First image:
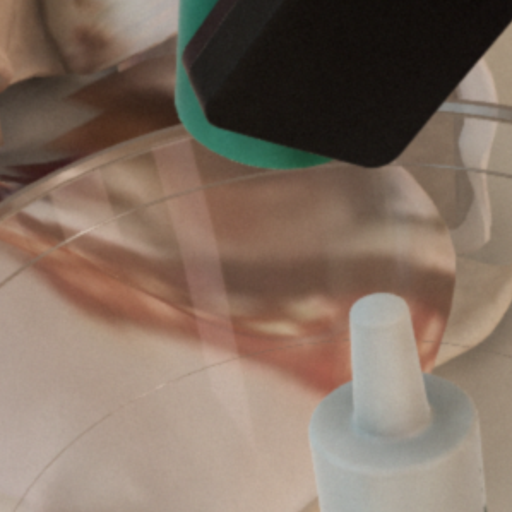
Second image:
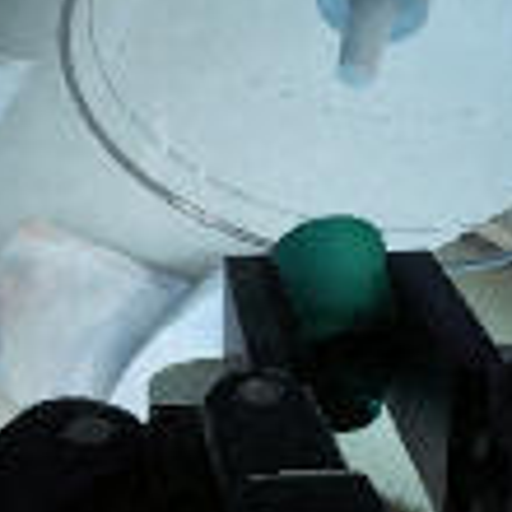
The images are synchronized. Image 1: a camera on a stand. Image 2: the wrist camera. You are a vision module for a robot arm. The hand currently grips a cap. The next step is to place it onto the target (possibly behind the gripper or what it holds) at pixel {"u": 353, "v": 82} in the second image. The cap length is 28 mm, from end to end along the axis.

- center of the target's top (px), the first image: (377, 298)
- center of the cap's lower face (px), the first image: (273, 110)
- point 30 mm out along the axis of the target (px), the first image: (349, 32)
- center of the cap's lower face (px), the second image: (325, 251)
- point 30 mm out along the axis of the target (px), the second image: (316, 247)
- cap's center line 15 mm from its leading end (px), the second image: (335, 336)
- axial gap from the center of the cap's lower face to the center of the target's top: 25 mm
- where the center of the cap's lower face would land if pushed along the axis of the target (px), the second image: (354, 119)
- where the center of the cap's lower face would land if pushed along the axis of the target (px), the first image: (302, 329)
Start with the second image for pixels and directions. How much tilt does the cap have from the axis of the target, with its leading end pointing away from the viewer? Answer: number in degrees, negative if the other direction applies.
8
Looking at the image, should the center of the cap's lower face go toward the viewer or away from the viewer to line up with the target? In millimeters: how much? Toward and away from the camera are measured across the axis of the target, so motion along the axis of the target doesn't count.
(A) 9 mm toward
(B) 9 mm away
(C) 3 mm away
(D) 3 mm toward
A
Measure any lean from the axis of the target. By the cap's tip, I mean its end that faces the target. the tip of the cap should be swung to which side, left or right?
right
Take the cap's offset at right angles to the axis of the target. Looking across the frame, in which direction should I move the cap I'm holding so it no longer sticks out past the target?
To the left.
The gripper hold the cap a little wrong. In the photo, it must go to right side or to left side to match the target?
Left side
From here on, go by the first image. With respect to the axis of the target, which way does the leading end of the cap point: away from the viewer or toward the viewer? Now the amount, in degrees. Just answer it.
12° away
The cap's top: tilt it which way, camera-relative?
Away from the camera.
